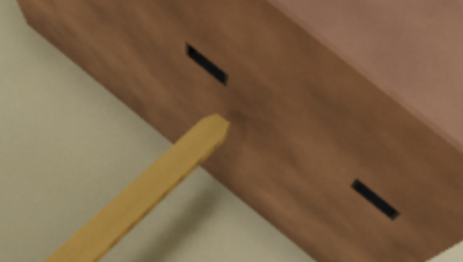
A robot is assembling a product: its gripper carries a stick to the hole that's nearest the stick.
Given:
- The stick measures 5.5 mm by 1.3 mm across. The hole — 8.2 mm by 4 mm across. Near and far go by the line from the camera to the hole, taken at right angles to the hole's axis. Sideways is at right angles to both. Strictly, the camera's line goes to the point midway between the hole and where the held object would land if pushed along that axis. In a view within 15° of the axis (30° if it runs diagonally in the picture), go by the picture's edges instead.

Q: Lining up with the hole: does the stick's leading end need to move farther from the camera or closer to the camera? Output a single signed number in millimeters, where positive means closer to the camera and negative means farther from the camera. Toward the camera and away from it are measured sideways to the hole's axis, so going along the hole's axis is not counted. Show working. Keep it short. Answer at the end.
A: Leading end at [223, 120], hole at [206, 64]
Gap along the axis ≈ 5.1 mm
Pushed straight in, it lands at [244, 100]
Its miss has a component of 1.4 px closer to the camera
Scale that way ≈ 2.04 px/mm
Offset = 1.4 / 2.04 = 0.7 mm
Answer: -0.7
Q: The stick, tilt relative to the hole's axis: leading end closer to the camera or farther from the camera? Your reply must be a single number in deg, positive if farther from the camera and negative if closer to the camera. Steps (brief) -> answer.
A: Leading end at [223, 120]
20 mm back along its center line: [128, 208]
If it were straight, that would be at [130, 209]
The difference has a component of 0.6 px farther from the camera
At about 0.97 px/mm, that's 0.6 / 0.97 = 0.6 mm
Its tail end leans asin(0.6 / 20) = 2° that way, so its leading end points closer to the camera
Answer: -2
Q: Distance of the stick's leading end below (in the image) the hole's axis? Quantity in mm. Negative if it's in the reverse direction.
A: 9.1
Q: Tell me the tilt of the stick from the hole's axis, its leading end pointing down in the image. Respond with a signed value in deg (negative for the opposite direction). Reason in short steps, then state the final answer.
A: Leading end at [223, 120]
20 mm back along its center line: [128, 208]
If it were straight, that would be at [130, 209]
The difference has a component of 2.3 px up in the image
At about 6.54 px/mm, that's 2.3 / 6.54 = 0.4 mm
Its tail end leans asin(0.4 / 20) = 1° that way, so its leading end points down in the image
Answer: 1
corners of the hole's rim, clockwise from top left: [188, 44], [224, 73], [223, 84], [189, 56]
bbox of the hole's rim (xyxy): [188, 44, 224, 84]
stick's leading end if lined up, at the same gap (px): [184, 83]
